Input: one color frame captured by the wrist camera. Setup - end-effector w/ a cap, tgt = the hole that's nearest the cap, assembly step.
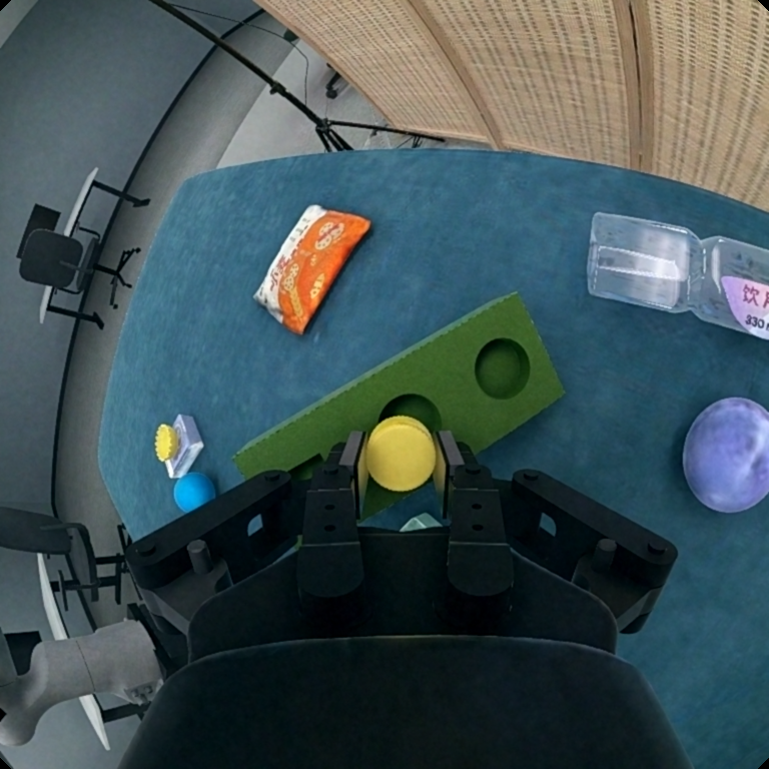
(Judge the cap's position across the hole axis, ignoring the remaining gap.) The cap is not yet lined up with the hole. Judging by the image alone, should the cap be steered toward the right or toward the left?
Toward the right

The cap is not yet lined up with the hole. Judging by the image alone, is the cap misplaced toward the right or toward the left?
Toward the left

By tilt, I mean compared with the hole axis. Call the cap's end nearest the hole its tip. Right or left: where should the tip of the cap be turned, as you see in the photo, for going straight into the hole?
left

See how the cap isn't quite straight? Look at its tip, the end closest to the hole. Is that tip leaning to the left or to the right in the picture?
Right

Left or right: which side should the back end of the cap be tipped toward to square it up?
Right

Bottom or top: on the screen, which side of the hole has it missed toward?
bottom
